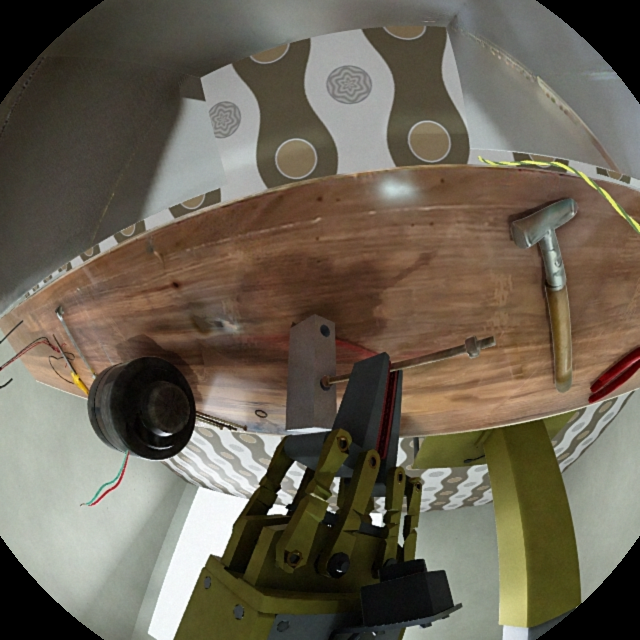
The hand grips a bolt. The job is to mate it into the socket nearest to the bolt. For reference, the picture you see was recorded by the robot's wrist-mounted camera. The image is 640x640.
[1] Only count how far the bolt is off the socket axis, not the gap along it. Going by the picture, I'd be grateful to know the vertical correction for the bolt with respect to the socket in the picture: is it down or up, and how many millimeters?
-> Down, 1.9 mm
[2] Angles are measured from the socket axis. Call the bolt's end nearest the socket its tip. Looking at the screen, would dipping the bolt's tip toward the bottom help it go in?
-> Yes
